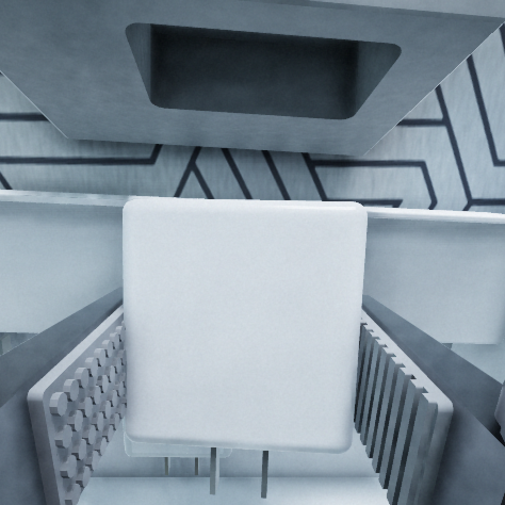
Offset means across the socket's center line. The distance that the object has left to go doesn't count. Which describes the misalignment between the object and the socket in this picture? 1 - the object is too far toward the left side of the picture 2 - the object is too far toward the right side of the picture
1
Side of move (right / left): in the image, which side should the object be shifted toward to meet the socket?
Right
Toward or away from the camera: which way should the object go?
Away from the camera
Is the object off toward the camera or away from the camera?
toward the camera
